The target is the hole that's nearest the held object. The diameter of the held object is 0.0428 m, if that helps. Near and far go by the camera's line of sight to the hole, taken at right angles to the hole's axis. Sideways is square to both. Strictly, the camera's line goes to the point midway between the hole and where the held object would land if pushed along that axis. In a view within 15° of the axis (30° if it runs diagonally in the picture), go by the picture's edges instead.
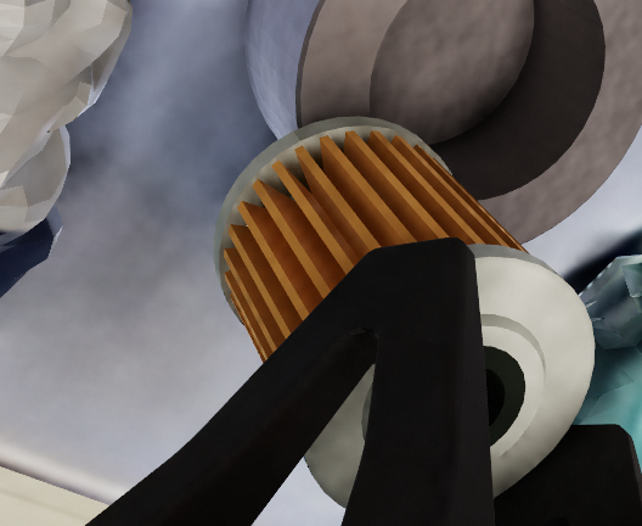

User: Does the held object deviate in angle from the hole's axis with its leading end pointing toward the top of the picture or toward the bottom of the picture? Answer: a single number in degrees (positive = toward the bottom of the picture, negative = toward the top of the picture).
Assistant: -1

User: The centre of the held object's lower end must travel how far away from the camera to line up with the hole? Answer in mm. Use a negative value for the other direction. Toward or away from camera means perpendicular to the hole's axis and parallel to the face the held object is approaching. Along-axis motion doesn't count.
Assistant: +2

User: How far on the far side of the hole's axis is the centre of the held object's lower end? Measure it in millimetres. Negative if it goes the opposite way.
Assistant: -2

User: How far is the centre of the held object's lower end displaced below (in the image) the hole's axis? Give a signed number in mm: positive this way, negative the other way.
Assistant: +37
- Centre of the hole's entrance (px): [491, 82]
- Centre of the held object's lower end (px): [337, 235]
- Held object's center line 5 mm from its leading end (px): [347, 249]
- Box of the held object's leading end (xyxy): [213, 117, 453, 342]
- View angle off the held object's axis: 34°
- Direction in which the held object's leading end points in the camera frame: [-0.37, -0.48, 0.80]
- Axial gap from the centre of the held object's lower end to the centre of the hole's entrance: 2 mm
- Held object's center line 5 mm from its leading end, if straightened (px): [347, 249]
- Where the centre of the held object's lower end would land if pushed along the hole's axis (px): [333, 229]
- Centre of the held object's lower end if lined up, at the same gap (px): [497, 86]
